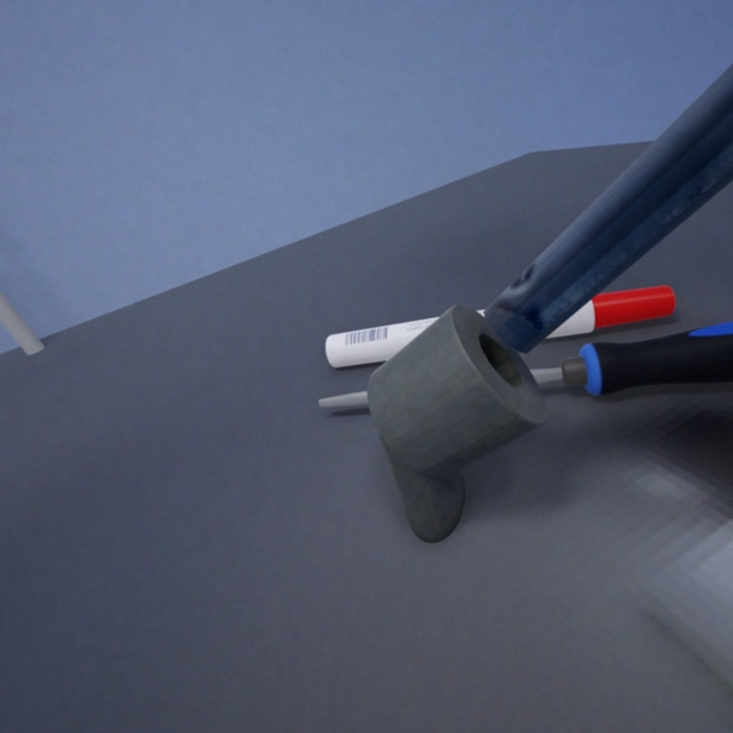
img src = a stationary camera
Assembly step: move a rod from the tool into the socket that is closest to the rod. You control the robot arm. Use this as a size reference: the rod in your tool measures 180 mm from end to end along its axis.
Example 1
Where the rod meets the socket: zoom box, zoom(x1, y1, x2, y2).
zoom(363, 120, 733, 490)
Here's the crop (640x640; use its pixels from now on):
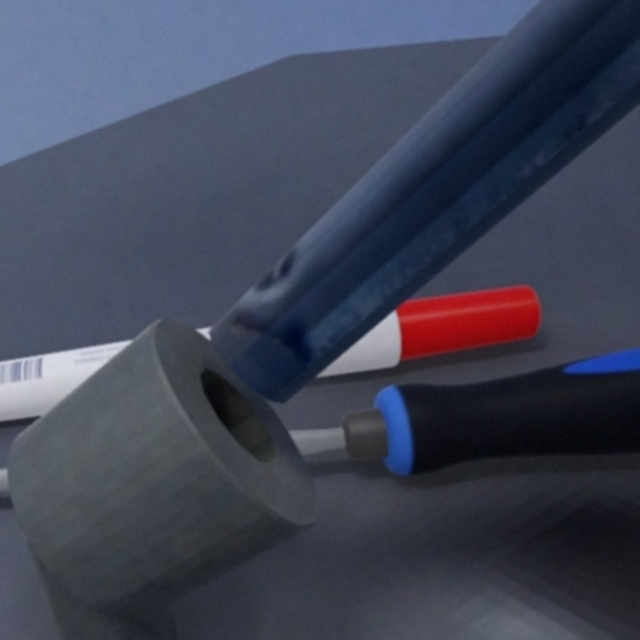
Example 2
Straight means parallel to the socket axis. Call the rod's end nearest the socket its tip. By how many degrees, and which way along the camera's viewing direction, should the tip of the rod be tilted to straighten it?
4° toward the camera
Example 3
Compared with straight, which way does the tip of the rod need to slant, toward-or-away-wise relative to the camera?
Toward the camera
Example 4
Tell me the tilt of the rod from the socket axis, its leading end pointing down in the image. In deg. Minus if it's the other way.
7
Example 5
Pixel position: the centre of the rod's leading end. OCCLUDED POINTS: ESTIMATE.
[248, 364]
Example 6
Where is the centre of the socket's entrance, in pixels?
[238, 415]
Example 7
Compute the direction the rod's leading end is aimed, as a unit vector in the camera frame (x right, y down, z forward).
[-0.55, 0.63, 0.55]
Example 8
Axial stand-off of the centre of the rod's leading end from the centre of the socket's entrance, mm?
5.0 mm
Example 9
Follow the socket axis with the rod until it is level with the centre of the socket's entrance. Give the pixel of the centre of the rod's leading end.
[218, 385]
